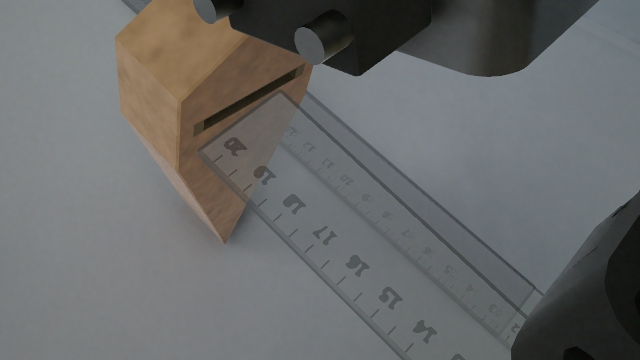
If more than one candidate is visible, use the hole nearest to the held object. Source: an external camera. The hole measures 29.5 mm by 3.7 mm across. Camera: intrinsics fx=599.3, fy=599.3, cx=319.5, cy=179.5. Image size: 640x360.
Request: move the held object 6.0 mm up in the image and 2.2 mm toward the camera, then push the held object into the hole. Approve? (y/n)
No. Swing the held object's tail end 4 deg toward the camera, pivoting on its leading end. Turn it 8 deg clockwise, as seen from its tail end. Then make that move, and push it straight in.
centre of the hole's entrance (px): [252, 97]
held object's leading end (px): [239, 119]
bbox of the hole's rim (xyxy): [203, 67, 297, 130]
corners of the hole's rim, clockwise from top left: [204, 120], [297, 67], [294, 78], [203, 130]
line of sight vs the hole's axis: 64 deg
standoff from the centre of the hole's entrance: 0.6 mm
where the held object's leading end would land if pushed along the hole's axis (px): [238, 118]
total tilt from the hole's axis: 4 deg
